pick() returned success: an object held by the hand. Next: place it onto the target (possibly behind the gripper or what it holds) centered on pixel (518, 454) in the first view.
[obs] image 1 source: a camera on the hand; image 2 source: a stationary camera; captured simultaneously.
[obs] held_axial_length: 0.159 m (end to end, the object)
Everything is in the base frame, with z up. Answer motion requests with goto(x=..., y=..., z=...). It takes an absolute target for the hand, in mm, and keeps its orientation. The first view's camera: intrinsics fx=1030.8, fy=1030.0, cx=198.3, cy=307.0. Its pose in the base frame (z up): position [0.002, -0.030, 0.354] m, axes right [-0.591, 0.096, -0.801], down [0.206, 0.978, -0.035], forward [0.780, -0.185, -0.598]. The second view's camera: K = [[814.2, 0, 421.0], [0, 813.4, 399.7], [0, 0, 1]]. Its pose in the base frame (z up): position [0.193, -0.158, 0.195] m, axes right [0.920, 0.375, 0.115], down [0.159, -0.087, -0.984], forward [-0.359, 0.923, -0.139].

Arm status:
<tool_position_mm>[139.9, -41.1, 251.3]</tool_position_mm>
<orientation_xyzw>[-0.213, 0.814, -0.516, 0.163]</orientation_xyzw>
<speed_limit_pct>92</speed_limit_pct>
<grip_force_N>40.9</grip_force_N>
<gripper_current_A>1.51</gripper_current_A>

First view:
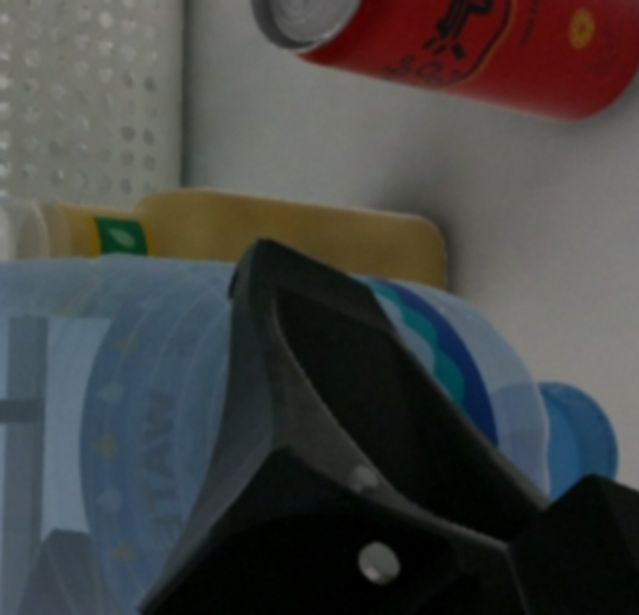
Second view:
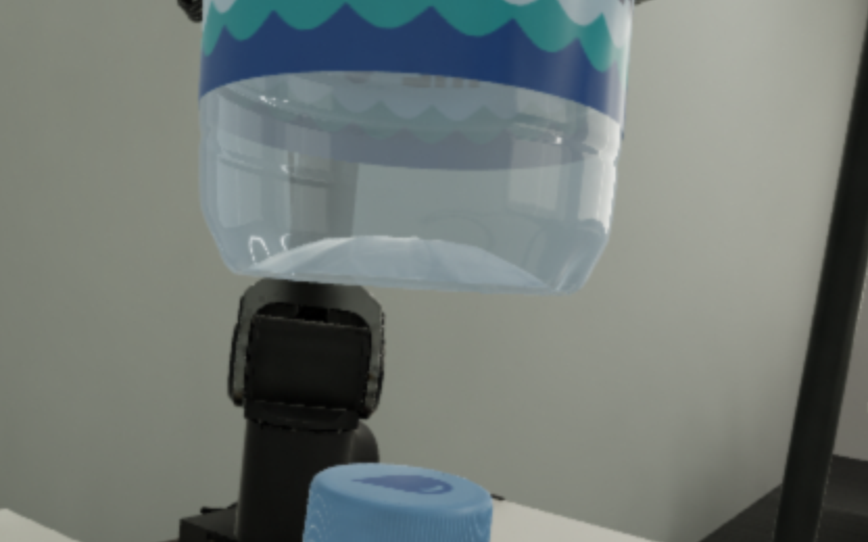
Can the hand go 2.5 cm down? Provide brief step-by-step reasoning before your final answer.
Now at [139.9, -41.1, 251.3]
Move by [0.0, 0.0, -25.0]
x: 139.9 + 0.0 = 139.9
y: -41.1 + 0.0 = -41.1
z: 251.3 - 25.0 = 226.3
Answer: goto(x=139.9, y=-41.1, z=226.3)
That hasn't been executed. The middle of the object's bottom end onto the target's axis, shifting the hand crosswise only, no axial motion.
goto(x=142.8, y=-38.0, z=251.3)
